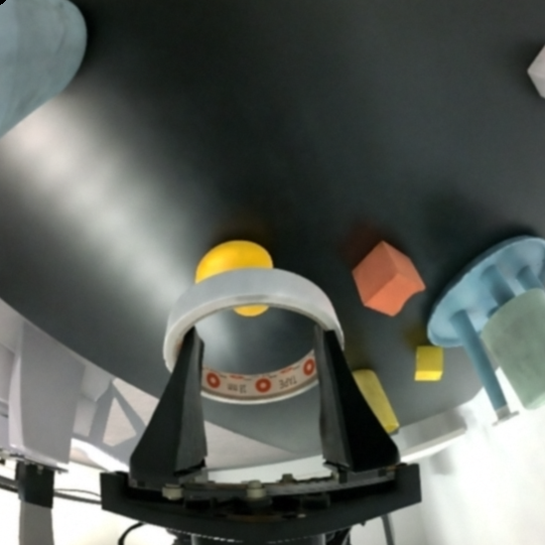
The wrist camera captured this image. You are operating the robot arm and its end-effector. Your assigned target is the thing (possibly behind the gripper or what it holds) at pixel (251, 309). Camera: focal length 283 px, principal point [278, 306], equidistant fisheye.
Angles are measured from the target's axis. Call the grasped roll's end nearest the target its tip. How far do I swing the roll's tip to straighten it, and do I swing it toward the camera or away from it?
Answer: 7°, toward the camera

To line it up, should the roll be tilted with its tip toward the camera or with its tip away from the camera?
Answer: Tilt it 7° with its tip toward the camera.

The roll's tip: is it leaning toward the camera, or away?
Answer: away
